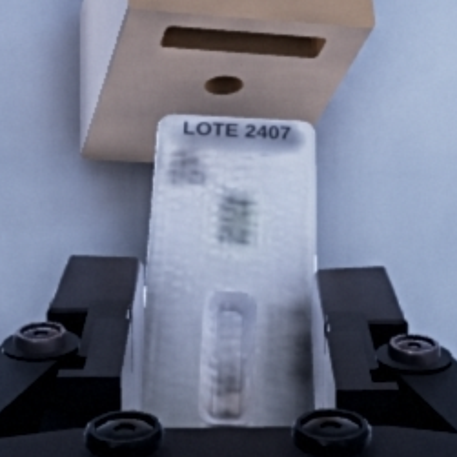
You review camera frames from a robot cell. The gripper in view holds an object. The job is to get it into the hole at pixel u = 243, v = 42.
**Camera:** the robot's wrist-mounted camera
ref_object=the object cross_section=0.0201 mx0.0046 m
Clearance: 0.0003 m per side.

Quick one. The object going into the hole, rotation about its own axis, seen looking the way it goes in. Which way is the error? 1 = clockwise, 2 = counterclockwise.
2
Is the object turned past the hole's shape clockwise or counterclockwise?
counterclockwise
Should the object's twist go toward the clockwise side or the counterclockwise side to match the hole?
clockwise
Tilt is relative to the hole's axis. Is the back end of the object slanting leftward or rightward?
It slants leftward.
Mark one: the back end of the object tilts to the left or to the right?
left
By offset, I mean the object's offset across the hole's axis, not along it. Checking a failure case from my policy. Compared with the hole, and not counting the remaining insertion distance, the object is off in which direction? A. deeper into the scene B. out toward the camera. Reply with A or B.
A
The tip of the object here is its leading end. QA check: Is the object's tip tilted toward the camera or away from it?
The tip is tilted 10° away from the camera.
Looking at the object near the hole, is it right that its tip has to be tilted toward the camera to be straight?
Yes
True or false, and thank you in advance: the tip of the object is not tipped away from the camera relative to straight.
False
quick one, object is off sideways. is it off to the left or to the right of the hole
to the left
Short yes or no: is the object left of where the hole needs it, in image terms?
Yes
